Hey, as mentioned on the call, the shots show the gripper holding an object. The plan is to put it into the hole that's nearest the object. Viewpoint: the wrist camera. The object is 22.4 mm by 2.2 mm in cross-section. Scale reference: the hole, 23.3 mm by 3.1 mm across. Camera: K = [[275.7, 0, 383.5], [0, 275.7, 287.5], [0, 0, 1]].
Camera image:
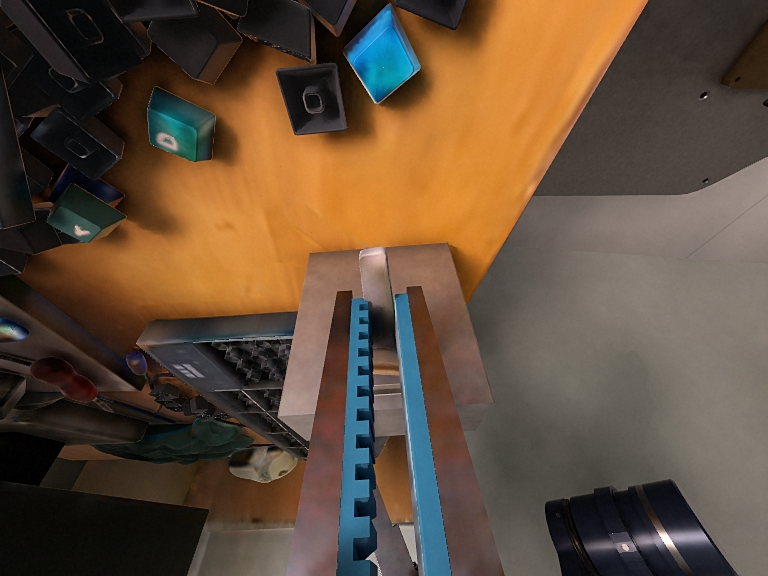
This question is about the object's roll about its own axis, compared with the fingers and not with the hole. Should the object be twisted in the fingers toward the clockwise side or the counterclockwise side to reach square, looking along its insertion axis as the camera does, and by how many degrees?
the counterclockwise side, 6.5 degrees
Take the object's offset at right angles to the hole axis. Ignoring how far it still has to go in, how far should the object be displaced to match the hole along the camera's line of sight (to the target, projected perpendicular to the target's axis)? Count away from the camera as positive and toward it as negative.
-5.3 mm
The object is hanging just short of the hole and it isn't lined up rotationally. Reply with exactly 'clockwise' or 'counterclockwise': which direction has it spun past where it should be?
clockwise
